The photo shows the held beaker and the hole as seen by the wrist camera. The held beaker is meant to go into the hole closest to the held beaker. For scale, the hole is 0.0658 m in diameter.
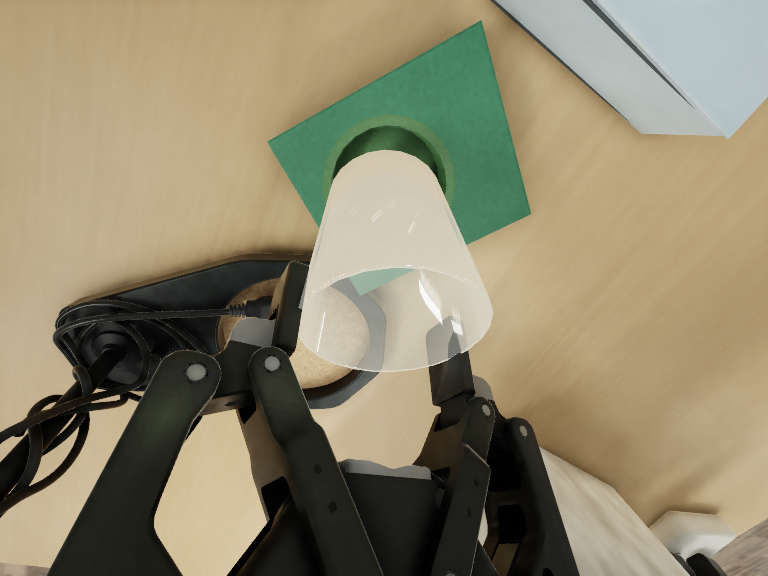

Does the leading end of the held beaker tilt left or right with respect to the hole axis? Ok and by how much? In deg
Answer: Right, 2.5 deg

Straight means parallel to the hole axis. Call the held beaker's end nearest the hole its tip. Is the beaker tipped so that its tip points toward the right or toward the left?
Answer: Its tip points toward the right.

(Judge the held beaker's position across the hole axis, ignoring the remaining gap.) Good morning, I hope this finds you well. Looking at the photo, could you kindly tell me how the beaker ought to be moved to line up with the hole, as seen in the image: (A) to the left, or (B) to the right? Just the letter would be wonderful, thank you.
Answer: B

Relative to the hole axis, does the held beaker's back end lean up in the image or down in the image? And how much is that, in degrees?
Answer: Down, 23.6 deg

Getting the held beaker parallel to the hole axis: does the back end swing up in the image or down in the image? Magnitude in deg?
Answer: Up, 23.6 deg

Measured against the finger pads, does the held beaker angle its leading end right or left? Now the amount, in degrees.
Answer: Left, 1.2 deg

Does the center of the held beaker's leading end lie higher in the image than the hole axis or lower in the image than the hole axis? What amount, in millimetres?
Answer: Lower, 4.7 mm

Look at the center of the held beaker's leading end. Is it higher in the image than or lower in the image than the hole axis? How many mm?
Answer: Lower, 4.7 mm
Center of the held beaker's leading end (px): (385, 203)
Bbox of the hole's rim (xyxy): [331, 124, 446, 245]
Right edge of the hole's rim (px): (446, 189)
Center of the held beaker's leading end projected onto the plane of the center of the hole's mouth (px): (382, 198)
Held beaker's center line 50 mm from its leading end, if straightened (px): (397, 230)
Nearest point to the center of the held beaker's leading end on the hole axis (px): (392, 194)
